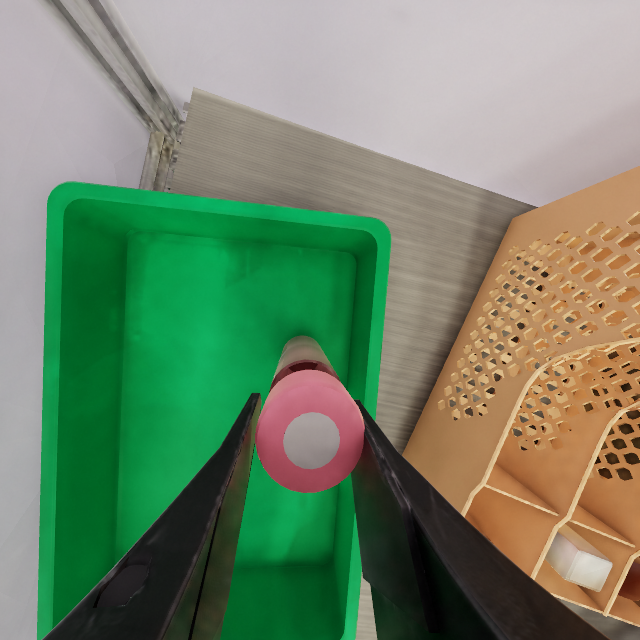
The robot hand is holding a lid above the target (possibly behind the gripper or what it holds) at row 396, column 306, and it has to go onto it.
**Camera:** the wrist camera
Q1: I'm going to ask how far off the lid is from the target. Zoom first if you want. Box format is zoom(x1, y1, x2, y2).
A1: zoom(210, 290, 400, 480)
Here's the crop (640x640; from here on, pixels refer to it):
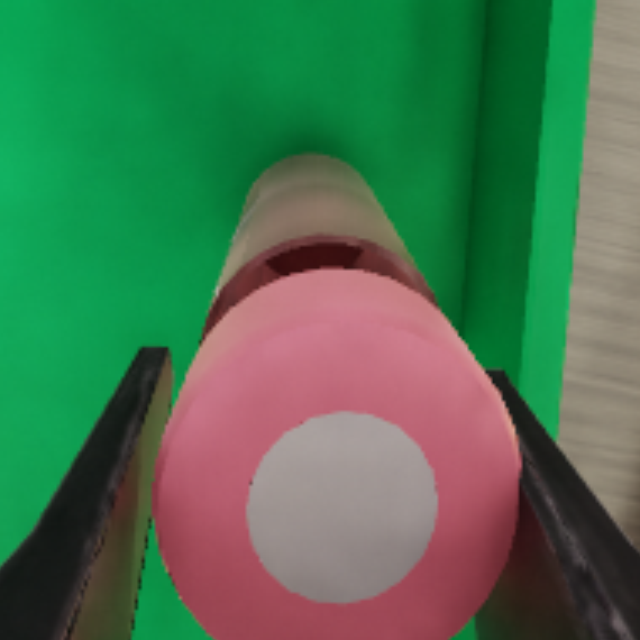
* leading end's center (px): [332, 419]
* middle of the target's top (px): [325, 357]
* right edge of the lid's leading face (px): [480, 397]
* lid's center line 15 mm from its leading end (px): [338, 467]
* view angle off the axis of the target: 21.3°
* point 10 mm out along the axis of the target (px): [328, 382]
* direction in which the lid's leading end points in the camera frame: [-0.10, 0.01, 1.00]
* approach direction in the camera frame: [-0.10, -0.05, 0.99]
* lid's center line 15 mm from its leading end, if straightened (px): [338, 473]
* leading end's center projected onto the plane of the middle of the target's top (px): [328, 377]
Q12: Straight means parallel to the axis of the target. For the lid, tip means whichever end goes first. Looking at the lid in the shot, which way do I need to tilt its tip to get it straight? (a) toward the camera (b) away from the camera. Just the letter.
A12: a
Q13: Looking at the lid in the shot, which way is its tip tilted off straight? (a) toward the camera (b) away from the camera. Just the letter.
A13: b
